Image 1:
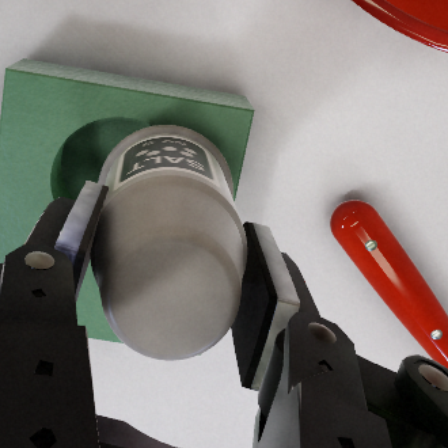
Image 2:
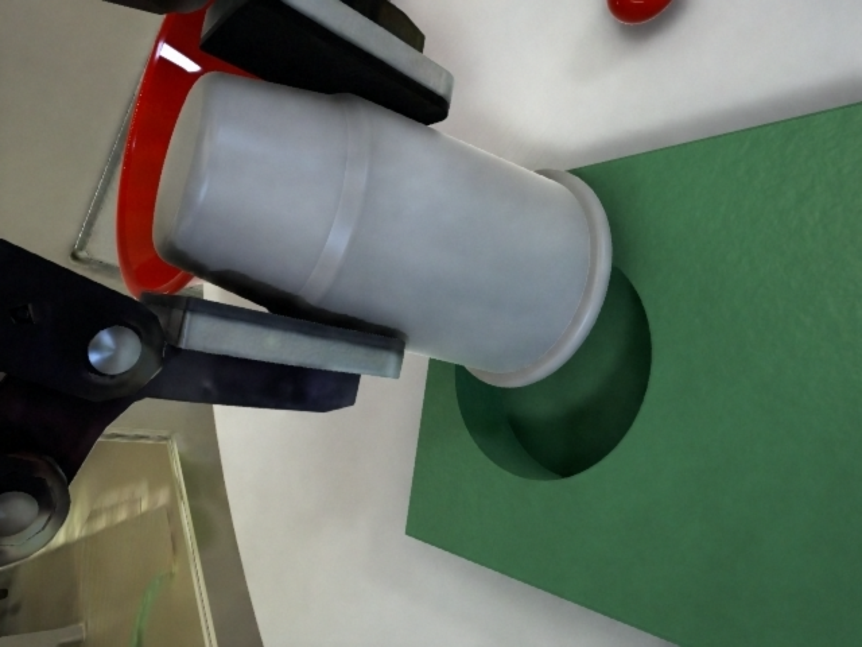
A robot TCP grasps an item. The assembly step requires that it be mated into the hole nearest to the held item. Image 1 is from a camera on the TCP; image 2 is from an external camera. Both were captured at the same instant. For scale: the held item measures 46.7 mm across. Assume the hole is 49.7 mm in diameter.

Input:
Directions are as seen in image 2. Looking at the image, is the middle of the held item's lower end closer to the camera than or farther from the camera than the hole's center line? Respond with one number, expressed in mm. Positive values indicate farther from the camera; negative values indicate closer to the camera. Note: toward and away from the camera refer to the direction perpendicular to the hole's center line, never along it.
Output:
6.6
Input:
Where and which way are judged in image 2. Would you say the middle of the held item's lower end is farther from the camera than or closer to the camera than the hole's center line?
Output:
Farther
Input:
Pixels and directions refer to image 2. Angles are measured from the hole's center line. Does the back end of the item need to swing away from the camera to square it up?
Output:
No
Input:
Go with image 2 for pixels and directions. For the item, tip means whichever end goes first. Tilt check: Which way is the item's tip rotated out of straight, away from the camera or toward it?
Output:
The tip is rotated 7° toward the camera.
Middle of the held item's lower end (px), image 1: (165, 189)
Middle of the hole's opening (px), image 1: (119, 183)
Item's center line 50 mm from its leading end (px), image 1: (169, 252)
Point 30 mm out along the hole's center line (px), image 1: (108, 225)
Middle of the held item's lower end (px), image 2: (525, 280)
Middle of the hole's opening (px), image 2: (539, 359)
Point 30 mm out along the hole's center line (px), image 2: (437, 333)
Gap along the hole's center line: 4.4 mm
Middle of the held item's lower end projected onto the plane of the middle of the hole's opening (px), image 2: (537, 284)
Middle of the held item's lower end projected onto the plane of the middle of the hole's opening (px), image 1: (165, 184)
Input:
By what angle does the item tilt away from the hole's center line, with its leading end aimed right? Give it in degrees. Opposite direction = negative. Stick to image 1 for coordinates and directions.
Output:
-1
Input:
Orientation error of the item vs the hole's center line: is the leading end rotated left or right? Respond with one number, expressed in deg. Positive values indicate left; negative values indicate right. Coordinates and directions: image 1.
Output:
1
